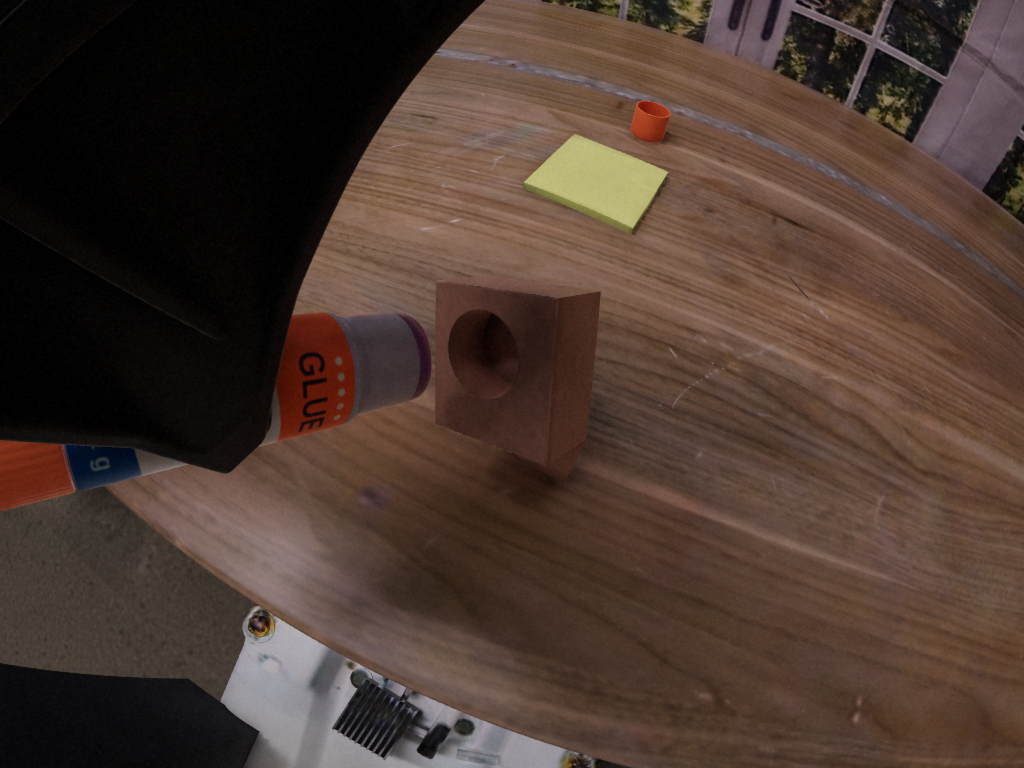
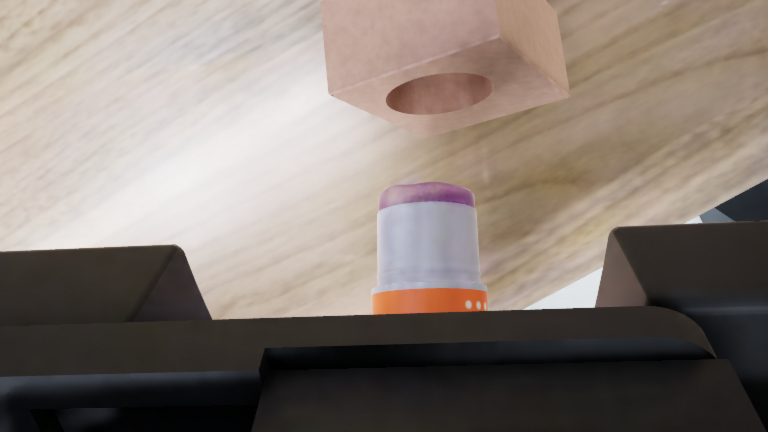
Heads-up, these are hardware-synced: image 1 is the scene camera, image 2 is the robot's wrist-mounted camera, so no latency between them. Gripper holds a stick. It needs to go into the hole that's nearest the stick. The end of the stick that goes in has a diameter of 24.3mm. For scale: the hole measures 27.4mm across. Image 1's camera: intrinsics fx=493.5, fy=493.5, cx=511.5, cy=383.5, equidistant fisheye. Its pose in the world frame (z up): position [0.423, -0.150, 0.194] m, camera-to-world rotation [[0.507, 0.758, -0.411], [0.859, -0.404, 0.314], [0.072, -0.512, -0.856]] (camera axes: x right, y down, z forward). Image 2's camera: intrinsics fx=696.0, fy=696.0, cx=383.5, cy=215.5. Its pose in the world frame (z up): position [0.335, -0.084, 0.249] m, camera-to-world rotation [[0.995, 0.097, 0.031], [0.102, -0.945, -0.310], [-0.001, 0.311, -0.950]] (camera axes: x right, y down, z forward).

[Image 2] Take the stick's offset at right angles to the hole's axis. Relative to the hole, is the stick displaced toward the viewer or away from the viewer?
Toward the viewer
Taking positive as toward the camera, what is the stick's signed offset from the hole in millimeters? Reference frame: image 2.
+0.8 mm
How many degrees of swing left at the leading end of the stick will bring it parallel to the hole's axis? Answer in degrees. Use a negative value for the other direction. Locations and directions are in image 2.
5
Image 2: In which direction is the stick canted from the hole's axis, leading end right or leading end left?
Right
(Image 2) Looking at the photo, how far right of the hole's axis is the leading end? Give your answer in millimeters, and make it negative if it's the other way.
-6.3
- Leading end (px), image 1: x=408, y=355
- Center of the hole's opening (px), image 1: x=481, y=354
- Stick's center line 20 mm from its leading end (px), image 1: x=344, y=365
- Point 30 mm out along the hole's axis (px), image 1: x=406, y=376
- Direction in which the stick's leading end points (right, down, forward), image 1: [0.64, -0.16, 0.75]
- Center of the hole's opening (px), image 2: x=439, y=95
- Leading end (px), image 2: x=425, y=190
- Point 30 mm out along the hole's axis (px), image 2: x=453, y=210
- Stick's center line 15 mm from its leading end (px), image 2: x=427, y=250
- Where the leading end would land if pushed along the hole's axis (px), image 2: x=414, y=97
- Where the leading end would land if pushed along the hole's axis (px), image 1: x=468, y=340
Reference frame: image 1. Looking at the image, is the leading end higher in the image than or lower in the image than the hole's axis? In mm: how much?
5.2 mm higher
